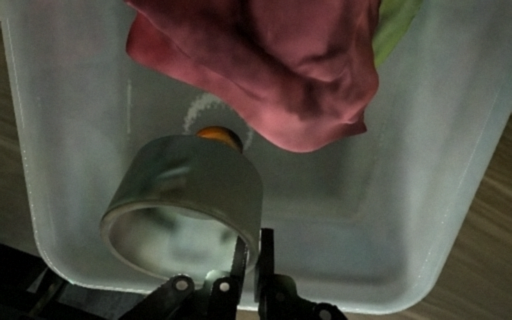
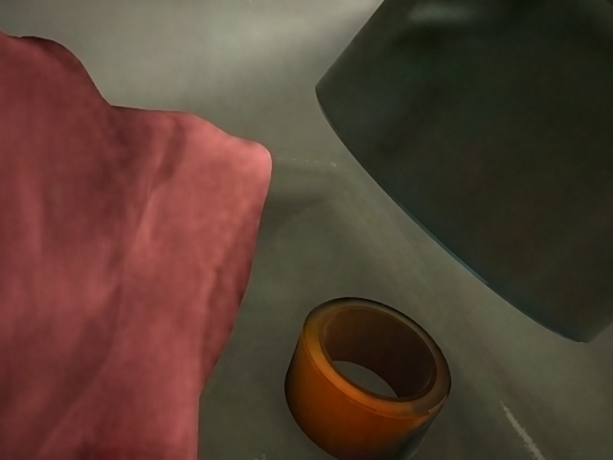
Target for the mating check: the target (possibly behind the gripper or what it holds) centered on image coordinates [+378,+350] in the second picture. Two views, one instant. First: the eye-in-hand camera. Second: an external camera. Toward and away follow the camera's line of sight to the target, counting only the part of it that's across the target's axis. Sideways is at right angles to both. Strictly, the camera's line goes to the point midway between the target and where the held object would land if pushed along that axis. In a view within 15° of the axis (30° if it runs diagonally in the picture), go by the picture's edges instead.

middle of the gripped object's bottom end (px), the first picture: (198, 185)
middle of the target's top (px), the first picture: (213, 159)
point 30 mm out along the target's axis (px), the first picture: (209, 173)
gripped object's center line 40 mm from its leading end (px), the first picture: (182, 241)
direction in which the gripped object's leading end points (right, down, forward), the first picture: [0.08, -0.70, 0.71]
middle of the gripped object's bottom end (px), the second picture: (453, 204)
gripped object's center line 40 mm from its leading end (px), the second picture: (584, 72)
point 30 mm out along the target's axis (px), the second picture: (414, 270)
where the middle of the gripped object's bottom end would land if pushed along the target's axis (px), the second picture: (381, 361)
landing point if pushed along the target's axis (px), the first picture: (208, 157)
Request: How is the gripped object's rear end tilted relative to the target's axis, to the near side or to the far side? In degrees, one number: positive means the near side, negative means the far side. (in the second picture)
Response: -15
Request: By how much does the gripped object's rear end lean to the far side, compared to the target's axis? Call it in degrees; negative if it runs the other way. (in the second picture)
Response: +15
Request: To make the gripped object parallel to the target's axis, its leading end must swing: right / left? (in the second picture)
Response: right
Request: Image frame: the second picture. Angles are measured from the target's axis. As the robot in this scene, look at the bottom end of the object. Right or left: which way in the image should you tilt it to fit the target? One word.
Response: right
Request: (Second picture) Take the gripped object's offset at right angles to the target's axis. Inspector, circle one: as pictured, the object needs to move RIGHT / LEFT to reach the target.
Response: Left
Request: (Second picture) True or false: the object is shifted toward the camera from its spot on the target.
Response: True
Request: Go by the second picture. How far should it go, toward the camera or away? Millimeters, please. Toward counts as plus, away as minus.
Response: -4.0 mm
